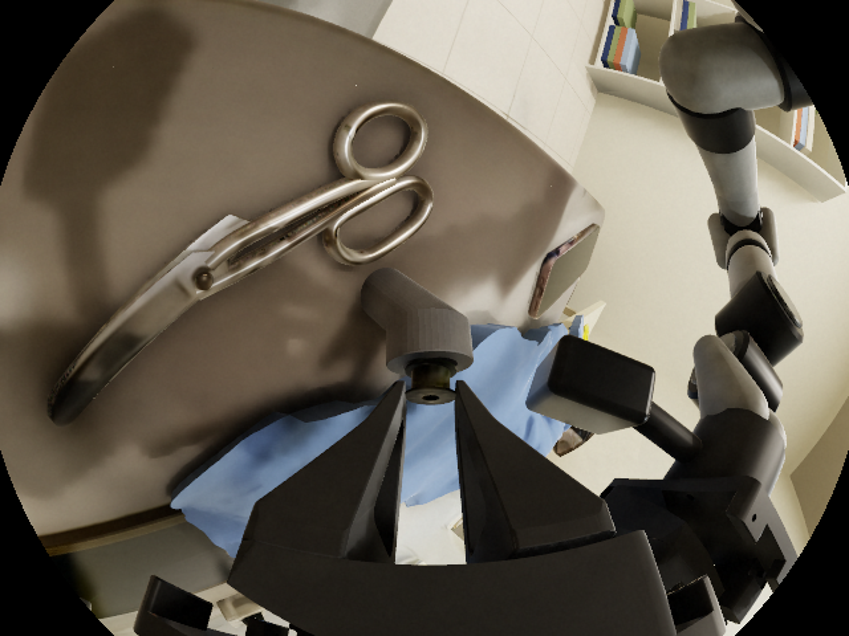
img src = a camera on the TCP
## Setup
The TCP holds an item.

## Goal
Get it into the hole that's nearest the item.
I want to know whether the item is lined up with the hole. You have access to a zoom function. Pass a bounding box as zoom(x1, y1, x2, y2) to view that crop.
zoom(380, 300, 520, 440)
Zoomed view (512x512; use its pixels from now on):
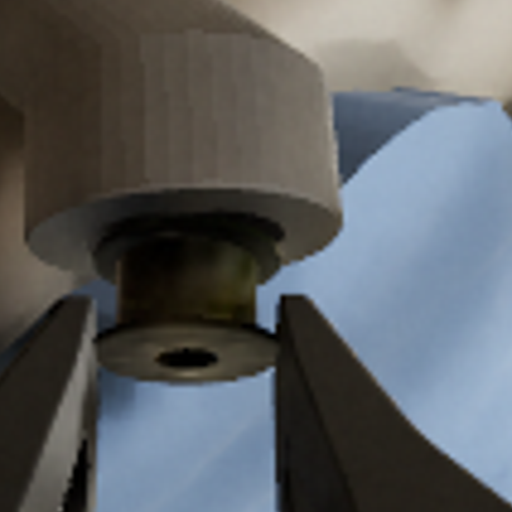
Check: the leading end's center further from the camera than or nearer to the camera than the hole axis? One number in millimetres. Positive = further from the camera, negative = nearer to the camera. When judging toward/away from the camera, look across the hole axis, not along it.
-2.6
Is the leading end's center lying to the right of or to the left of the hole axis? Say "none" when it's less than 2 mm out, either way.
none
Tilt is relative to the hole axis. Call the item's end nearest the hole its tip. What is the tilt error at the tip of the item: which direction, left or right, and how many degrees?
Right, 3.1°
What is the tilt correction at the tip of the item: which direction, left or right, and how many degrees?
Left, 3.1°
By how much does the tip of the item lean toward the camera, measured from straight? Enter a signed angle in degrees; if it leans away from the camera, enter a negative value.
-7.3°
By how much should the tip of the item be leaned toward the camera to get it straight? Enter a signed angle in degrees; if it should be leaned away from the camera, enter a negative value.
7.3°
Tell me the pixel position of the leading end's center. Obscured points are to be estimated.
(187, 257)
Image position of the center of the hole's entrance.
(184, 241)
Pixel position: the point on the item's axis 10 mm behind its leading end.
(187, 343)
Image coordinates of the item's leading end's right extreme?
(281, 256)
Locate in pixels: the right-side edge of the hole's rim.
(284, 235)
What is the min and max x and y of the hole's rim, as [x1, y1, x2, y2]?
[84, 209, 283, 269]
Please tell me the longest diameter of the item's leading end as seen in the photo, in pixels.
187 px
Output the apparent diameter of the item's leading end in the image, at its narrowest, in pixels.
75 px
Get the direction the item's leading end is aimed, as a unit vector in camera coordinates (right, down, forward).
[0.01, -0.84, 0.55]
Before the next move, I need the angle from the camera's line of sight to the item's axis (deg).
66.4°
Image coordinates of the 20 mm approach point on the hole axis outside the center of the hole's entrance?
(194, 419)
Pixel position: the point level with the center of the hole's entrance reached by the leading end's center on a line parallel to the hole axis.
(186, 234)
